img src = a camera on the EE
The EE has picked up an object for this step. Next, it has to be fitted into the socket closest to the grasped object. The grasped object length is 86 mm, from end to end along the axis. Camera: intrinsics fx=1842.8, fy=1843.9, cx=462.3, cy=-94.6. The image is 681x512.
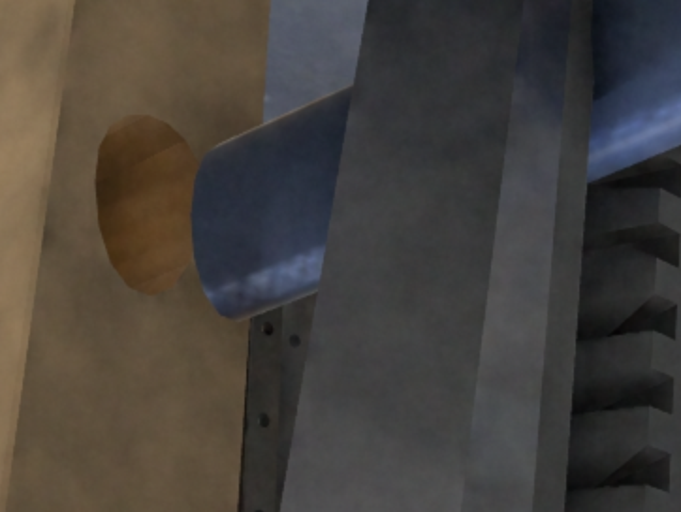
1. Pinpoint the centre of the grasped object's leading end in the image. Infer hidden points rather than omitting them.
(229, 233)
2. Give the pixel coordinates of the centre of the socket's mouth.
(148, 202)
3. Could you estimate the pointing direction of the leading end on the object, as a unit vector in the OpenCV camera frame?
[-0.73, 0.38, 0.56]
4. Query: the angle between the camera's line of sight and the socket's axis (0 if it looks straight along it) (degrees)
44 degrees
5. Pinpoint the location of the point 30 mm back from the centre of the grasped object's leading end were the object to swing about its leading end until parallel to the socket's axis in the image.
(577, 83)
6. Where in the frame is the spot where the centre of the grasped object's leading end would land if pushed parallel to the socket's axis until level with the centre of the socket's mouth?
(126, 278)
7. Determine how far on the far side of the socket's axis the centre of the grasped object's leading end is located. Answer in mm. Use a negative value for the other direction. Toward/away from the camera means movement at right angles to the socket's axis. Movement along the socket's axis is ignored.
-4.8
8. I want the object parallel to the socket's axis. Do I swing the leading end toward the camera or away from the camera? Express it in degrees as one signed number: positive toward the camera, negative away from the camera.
1
